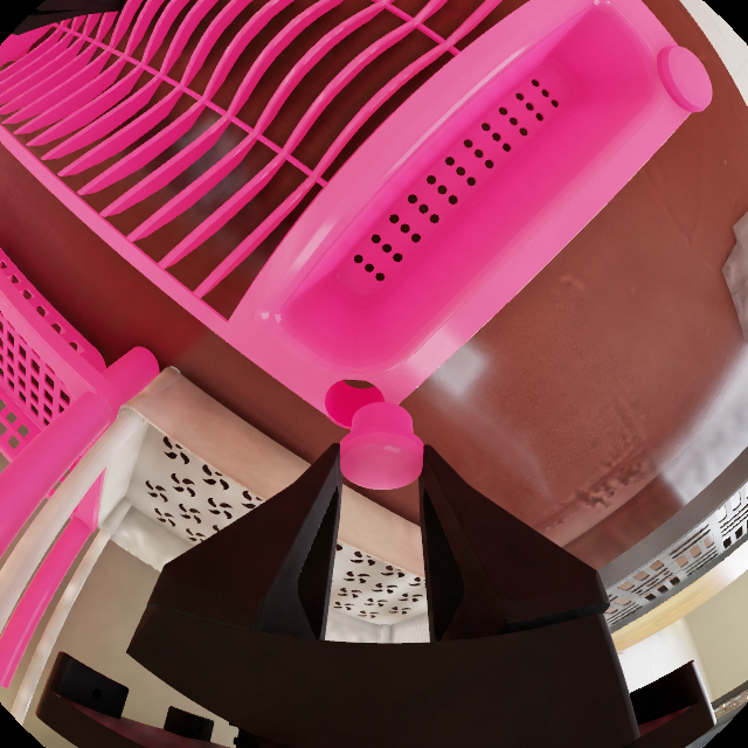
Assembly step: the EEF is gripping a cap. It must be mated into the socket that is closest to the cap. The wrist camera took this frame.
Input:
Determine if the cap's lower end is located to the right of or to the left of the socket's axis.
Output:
right

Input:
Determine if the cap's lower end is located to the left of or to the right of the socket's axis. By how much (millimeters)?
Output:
11 mm right

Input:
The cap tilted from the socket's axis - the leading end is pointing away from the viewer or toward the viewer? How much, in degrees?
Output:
10.9° toward

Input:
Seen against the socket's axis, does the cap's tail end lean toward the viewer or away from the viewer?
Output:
away

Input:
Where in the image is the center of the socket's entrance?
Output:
(354, 404)

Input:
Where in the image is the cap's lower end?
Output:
(382, 423)

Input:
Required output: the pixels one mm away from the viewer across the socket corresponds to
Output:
2.1

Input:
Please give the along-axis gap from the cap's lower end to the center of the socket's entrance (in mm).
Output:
12

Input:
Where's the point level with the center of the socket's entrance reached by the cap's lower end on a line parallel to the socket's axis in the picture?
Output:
(383, 405)

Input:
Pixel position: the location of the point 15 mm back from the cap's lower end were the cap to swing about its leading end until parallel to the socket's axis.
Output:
(380, 450)

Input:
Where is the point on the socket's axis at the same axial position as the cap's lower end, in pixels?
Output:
(351, 421)

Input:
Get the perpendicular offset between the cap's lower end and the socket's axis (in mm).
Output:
11
